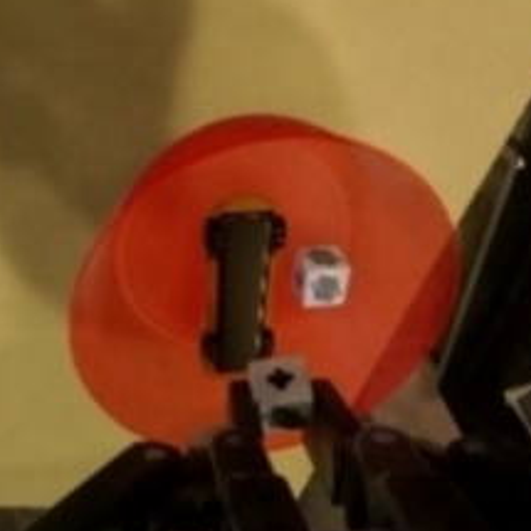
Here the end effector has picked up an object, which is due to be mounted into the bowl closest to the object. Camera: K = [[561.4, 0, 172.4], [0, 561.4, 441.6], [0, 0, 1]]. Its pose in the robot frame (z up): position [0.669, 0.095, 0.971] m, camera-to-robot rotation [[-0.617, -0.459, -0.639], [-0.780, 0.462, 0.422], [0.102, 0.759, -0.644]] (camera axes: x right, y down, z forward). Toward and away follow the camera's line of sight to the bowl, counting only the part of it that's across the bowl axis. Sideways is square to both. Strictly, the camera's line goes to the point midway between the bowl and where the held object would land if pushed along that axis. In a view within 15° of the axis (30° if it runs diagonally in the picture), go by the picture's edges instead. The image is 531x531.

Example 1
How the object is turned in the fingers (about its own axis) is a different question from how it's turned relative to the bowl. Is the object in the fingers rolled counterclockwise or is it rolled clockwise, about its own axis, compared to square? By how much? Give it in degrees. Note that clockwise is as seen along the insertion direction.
counterclockwise, 9°
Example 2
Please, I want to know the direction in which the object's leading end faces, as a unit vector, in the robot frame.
[0.09, -0.17, -0.98]
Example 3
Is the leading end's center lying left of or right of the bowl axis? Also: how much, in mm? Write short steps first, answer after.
Leading end at (276, 373), bowl at (261, 335)
Gap along the axis ≈ 17.3 mm
Pushed straight in, it lands at (264, 335)
Its miss has a component of 2.1 px right
Scale that way ≈ 3.25 px/mm
Offset = 2.1 / 3.25 = 0.6 mm
=> right, 0.6 mm
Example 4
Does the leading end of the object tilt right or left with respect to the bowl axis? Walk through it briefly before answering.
Leading end at (276, 373)
10 mm back along its center line: (280, 401)
If it were straight, that would be at (283, 397)
The difference has a component of 4.7 px left
At about 3.59 px/mm, that's 4.7 / 3.59 = 1.3 mm
Its tail end leans asin(1.3 / 10) = 7° that way, so its leading end points right
=> right
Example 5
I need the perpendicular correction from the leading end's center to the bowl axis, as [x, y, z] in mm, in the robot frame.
[0.5, 0.5, 0.0]
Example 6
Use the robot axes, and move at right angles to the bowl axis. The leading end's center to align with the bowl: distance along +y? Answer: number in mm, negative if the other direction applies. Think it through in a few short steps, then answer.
Move right ≈ -0.7 mm, along [-0.31, -0.95, 0.00]
Move farther from the camera ≈ -0.3 mm, along [-0.95, 0.31, 0.00]
y: -0.7 × -0.95 + -0.3 × 0.31 = 0.6 mm
=> 0.6
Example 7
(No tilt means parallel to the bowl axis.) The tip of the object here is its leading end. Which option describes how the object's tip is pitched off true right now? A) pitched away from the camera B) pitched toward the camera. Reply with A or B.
B
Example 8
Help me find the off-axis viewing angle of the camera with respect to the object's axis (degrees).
54°
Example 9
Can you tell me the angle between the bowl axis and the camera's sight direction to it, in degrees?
42°
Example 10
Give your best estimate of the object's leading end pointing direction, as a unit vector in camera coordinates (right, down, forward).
[-0.03, -0.87, 0.50]
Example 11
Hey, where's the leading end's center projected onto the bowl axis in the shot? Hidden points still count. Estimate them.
(273, 373)
